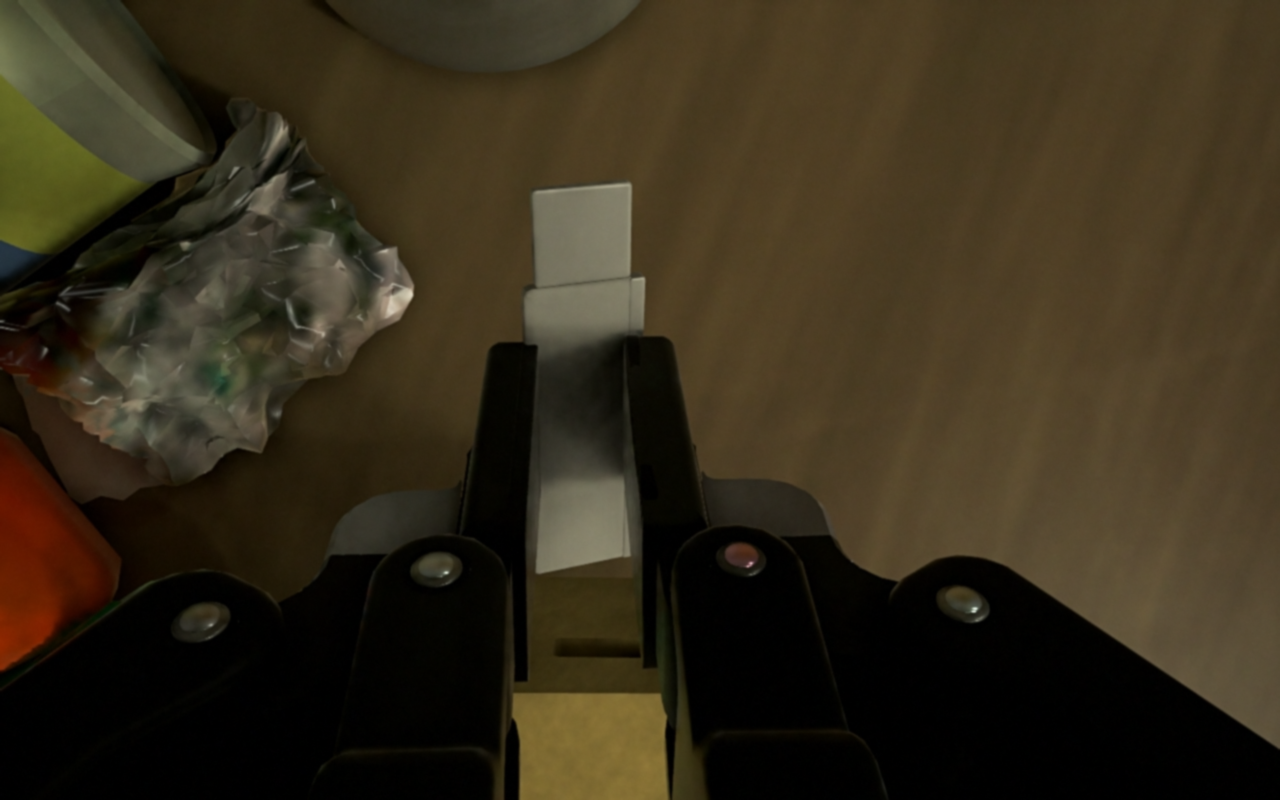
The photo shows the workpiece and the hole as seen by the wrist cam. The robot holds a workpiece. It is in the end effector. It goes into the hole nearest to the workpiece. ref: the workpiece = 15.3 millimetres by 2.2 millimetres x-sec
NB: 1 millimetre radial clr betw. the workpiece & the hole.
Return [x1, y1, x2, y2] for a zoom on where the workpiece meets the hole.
[280, 270, 810, 800]
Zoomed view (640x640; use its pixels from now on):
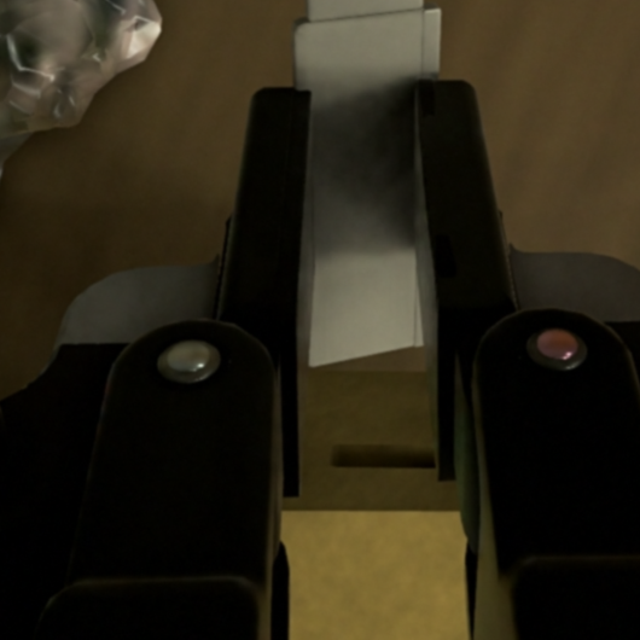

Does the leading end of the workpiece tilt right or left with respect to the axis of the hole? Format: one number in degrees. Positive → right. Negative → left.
1

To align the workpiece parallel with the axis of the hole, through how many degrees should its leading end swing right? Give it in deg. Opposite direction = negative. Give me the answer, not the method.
-1

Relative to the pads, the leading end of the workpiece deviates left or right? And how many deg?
0 degrees

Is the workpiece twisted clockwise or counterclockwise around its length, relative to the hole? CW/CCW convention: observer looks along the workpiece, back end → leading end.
counterclockwise

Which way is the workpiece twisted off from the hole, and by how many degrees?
Counterclockwise, 17°

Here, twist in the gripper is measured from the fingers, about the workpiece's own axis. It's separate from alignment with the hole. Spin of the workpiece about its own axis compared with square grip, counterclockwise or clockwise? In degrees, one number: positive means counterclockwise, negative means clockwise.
16

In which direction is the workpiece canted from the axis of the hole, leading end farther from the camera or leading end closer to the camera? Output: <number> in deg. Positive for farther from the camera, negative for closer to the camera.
1

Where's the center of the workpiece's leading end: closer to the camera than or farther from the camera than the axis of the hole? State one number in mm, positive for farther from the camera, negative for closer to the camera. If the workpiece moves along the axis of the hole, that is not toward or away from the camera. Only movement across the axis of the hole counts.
-0.5
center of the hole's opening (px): (398, 456)
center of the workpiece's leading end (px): (366, 351)
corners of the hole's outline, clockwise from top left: (330, 444), (465, 445), (467, 468), (328, 468)
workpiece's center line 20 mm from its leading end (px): (365, 211)

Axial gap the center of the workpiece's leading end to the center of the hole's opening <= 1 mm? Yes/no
no
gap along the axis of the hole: 17.1 mm
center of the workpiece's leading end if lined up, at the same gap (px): (402, 350)
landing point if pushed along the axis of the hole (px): (364, 458)
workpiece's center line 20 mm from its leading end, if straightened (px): (369, 210)
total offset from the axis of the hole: 4.3 mm
